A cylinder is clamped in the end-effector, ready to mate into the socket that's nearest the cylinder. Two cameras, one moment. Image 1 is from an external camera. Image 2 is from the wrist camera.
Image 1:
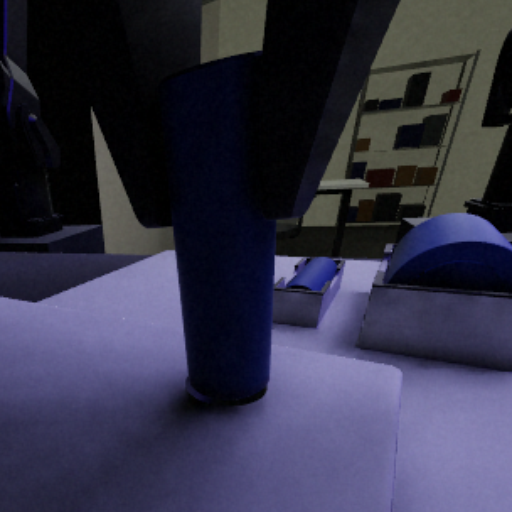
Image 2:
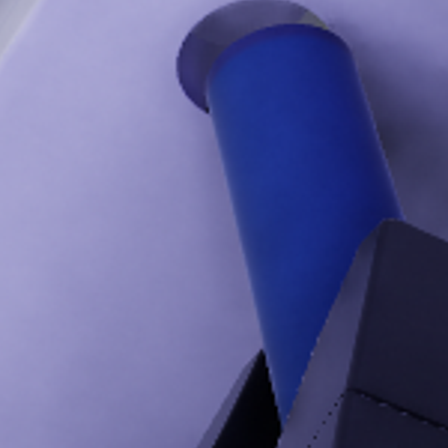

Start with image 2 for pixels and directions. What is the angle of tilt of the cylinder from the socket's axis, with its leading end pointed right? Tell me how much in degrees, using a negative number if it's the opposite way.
-3

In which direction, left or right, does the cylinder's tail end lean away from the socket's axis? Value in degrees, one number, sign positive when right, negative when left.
+3

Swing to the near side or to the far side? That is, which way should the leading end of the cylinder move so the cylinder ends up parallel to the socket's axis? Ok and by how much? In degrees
far side, 6 degrees
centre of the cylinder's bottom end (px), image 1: (228, 377)
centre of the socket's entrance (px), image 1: (225, 383)
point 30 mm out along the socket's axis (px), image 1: (235, 234)
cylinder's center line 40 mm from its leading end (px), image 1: (220, 151)
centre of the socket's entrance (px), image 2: (256, 63)
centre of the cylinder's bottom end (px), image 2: (279, 76)
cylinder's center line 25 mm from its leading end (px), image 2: (328, 258)
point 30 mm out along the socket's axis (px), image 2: (294, 262)
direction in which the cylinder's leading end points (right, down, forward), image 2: [-0.18, -0.71, 0.68]
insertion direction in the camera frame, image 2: [-0.12, -0.65, 0.75]
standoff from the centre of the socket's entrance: 2.6 mm
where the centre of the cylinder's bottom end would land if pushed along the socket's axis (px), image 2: (276, 61)
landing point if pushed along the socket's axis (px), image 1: (227, 388)

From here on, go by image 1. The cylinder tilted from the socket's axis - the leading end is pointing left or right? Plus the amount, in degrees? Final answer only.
right, 5 degrees
